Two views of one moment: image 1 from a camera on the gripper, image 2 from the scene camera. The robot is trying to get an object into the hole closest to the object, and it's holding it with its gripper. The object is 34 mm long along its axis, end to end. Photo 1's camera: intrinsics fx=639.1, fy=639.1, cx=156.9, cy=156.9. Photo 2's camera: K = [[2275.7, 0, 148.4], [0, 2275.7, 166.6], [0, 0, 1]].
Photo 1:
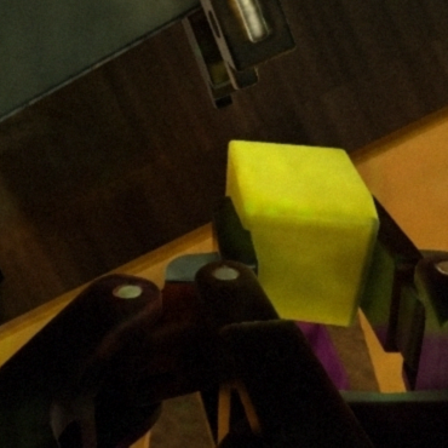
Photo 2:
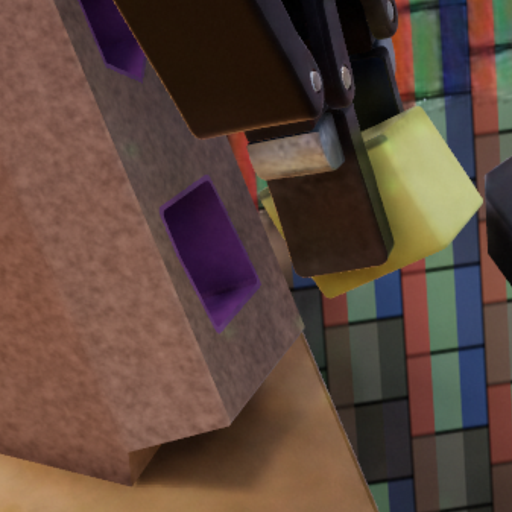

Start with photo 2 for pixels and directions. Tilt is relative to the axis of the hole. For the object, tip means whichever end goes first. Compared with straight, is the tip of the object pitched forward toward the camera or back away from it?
The tip is pitched back away from the camera.
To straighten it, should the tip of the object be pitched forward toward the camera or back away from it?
The tip should be pitched forward toward the camera.
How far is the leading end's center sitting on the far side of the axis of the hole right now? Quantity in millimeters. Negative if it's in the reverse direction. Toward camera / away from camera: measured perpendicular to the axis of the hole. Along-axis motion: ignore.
+0.2
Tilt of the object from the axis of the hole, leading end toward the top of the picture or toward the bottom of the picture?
down
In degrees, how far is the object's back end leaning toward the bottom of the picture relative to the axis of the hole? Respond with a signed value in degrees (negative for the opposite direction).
-7
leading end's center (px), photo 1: (283, 280)
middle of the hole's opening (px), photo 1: (277, 357)
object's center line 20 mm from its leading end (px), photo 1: (291, 223)
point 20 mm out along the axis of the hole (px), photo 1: (281, 301)
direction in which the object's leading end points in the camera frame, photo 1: [0.01, 0.82, 0.58]
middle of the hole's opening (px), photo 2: (211, 248)
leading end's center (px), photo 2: (309, 227)
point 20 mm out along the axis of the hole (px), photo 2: (286, 225)
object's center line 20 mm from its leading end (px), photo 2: (382, 193)
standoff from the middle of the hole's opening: 25.3 mm
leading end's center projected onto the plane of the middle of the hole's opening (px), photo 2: (213, 255)
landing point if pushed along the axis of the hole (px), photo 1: (277, 353)
